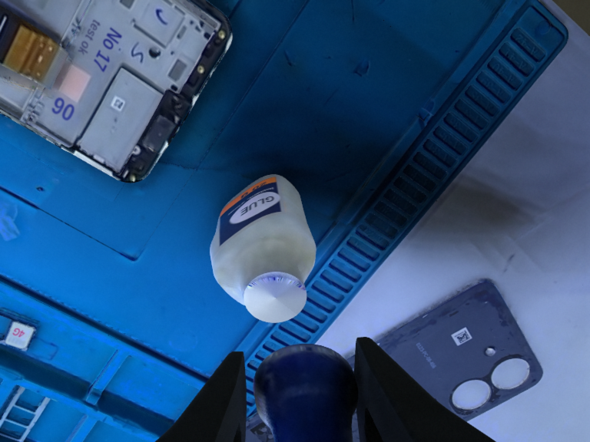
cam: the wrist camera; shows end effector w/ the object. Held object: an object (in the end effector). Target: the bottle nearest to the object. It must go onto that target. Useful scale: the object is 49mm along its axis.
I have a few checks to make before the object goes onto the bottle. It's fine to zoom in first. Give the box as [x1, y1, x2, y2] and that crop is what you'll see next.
[140, 152, 430, 442]
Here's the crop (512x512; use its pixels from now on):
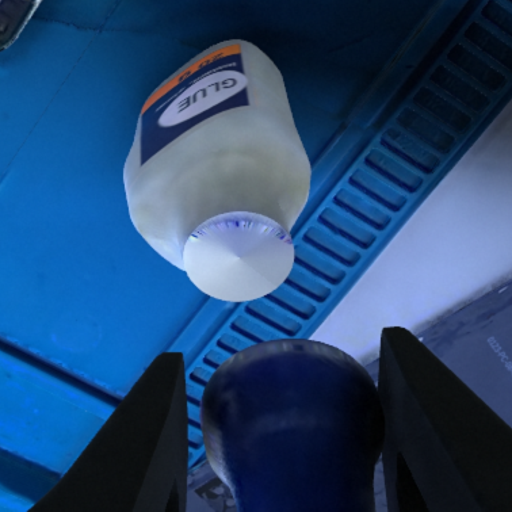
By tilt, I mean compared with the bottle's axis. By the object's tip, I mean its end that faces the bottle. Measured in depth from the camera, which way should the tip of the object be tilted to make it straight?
Toward the camera
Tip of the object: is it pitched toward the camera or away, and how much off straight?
Away, 3°
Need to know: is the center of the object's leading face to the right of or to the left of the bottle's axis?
Right
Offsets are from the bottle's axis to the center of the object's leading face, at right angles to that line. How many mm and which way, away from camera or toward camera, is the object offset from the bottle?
3 mm away from the camera.
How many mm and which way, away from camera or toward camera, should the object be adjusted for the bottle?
3 mm toward the camera.
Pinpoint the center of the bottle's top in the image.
(238, 258)
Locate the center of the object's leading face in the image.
(289, 407)
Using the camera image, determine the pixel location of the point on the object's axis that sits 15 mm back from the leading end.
(302, 492)
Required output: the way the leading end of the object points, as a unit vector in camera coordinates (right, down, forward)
[-0.08, -0.33, 0.94]
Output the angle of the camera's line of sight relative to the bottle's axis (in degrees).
31°
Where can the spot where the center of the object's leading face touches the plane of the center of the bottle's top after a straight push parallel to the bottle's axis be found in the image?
(268, 270)
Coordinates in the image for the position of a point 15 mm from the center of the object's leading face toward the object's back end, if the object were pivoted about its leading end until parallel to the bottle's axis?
(302, 498)
